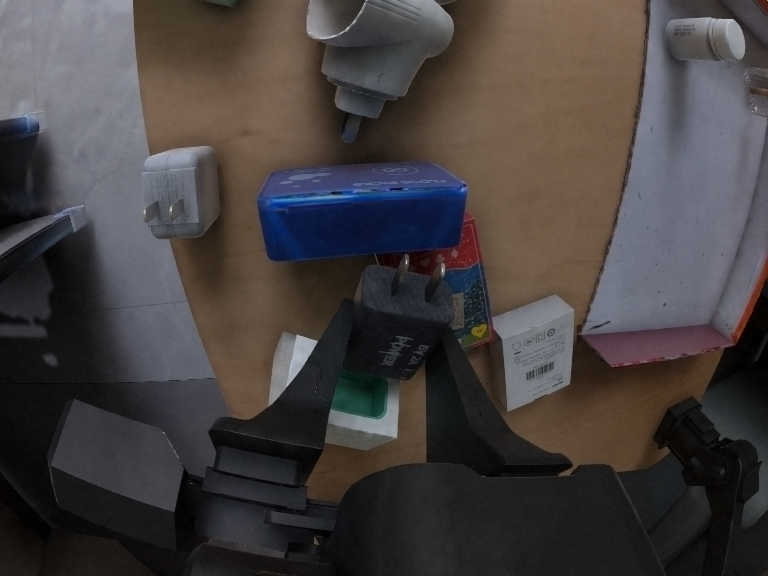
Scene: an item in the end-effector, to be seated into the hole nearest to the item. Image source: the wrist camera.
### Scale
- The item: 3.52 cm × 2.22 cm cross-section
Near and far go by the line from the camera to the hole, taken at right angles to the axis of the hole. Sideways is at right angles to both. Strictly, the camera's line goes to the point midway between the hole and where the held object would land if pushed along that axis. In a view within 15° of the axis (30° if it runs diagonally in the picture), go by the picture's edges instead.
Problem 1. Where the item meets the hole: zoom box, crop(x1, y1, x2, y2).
crop(250, 230, 490, 470)
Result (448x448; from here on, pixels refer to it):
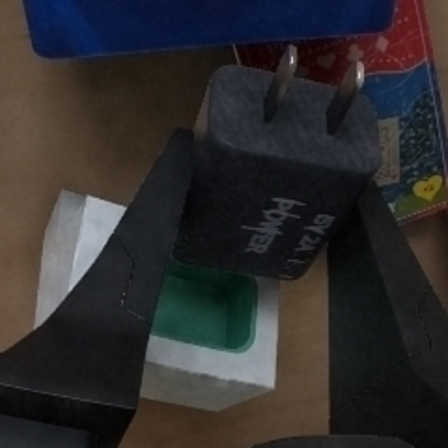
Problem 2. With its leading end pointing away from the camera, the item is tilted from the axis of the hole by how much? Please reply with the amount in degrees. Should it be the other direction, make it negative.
3
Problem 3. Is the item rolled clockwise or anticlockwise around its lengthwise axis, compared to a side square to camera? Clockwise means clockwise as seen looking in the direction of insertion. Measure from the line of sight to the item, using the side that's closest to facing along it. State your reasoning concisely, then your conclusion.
Across its leading end, its midline runs from x=166, y=223 to x=306, y=247
Square to the camera, that would run from x=173, y=202 to x=302, y=268
So it's rolled about 21° anticlockwise
Final answer: Anticlockwise
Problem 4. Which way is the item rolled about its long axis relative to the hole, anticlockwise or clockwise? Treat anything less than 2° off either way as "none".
none
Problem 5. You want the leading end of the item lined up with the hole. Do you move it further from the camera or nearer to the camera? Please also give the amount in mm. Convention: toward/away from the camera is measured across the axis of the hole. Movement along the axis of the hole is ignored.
Nearer, 7.6 mm
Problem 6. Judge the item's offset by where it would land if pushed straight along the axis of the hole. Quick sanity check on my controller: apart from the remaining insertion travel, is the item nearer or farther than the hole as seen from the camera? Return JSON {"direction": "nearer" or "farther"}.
{"direction": "farther"}
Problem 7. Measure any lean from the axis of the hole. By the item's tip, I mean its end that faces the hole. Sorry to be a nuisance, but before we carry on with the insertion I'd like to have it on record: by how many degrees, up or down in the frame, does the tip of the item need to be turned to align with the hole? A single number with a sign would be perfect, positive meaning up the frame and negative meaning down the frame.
+12°
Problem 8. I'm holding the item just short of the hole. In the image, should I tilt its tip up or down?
Up
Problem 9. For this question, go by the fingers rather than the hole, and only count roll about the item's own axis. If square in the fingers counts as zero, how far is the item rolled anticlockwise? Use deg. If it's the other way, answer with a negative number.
1
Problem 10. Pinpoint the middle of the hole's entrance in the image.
x=189, y=296
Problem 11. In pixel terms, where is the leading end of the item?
x=237, y=236
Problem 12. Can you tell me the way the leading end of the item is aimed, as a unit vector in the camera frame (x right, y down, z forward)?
[-0.27, 0.65, 0.71]
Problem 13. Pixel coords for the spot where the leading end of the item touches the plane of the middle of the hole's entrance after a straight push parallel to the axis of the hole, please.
x=198, y=269
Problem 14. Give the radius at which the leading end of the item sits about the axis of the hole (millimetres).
8.7 mm
